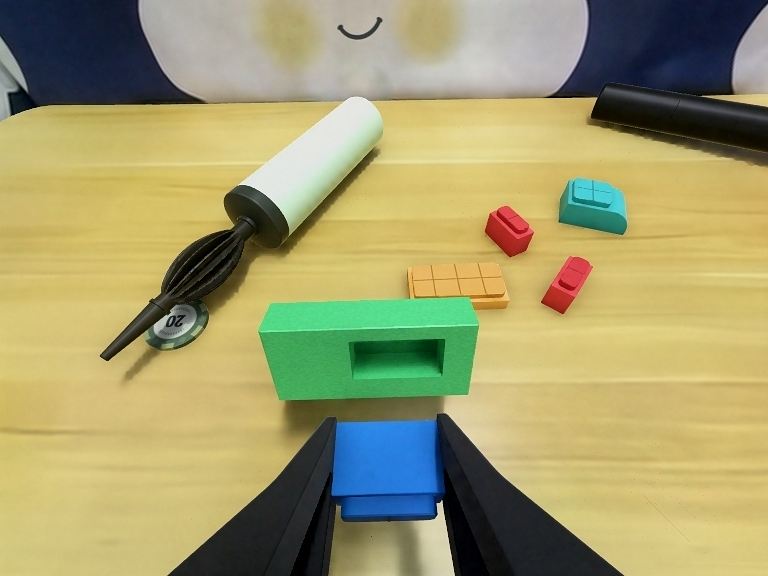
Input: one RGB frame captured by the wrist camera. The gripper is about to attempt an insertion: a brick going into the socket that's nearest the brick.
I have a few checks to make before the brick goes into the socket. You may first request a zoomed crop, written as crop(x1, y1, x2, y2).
crop(250, 280, 530, 560)
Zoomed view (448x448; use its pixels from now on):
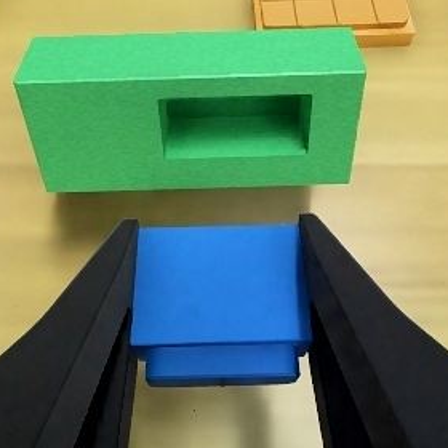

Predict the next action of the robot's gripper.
Tilt the brick's back end 16 deg towards the camera, pivoting on its leading end. Move the brick 4.6 mm right. Then guide it straight in.

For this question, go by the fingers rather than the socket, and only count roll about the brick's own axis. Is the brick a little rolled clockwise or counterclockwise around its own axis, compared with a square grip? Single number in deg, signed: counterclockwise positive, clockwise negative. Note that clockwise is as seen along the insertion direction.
-1

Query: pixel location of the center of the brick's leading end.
(219,240)

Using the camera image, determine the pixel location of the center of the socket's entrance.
(235,127)

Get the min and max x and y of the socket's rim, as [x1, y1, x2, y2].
[157, 93, 313, 159]

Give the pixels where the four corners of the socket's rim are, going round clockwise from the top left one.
(157,98), (313,93), (307,154), (164,159)

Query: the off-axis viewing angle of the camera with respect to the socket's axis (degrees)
45 deg

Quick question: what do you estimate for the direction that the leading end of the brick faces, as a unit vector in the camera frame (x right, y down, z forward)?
[-0.02, -0.75, 0.66]

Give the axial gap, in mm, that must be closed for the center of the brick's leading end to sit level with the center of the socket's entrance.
29.2 mm

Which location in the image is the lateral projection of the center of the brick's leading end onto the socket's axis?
(241,234)

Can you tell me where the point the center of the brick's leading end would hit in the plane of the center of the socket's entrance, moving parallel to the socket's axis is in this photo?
(216,133)
